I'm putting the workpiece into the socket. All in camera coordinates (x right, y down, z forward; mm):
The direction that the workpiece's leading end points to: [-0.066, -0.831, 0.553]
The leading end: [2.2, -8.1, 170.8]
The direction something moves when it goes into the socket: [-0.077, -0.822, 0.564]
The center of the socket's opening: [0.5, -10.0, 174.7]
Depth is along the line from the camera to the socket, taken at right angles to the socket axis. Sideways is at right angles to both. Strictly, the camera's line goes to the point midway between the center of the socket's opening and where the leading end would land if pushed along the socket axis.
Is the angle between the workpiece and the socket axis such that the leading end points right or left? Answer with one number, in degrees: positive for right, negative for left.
1
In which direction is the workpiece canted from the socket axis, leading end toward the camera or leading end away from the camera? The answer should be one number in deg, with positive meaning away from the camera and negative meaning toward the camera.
-1
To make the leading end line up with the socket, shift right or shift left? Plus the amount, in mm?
left, 1.5 mm
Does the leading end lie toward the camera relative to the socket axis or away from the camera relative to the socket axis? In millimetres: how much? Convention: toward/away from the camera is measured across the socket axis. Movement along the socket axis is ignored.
toward, 2.0 mm
